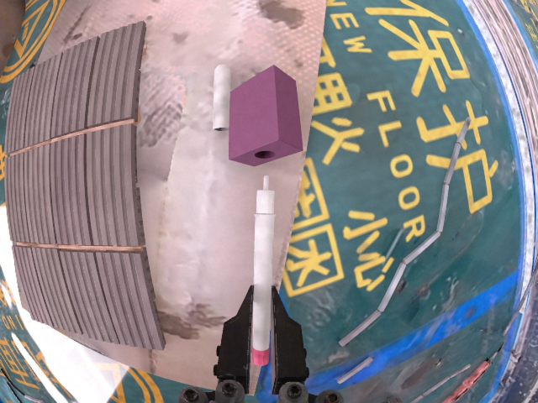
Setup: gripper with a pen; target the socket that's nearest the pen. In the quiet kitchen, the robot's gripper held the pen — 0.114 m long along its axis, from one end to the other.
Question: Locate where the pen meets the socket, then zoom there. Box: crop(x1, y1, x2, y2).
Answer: crop(180, 100, 340, 260)
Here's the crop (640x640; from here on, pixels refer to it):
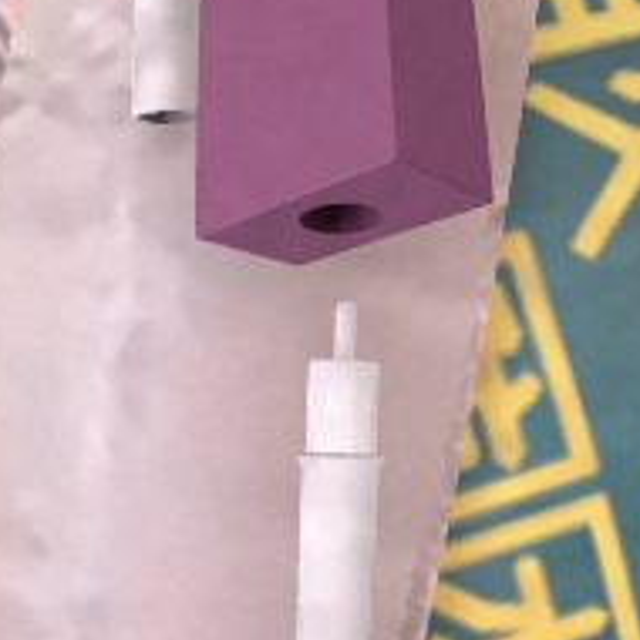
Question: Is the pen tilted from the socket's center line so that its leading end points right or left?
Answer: right
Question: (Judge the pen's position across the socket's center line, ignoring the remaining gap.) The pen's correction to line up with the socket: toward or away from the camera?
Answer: Away
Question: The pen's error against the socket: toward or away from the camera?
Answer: Toward
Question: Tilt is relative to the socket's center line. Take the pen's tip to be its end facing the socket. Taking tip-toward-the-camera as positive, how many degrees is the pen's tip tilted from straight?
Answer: 8.4 degrees
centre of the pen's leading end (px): (346, 301)
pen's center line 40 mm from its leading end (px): (336, 594)
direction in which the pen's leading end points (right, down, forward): [0.03, -1.00, 0.02]
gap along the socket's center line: 14.3 mm
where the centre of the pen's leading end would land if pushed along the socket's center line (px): (342, 203)
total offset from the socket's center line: 6.2 mm
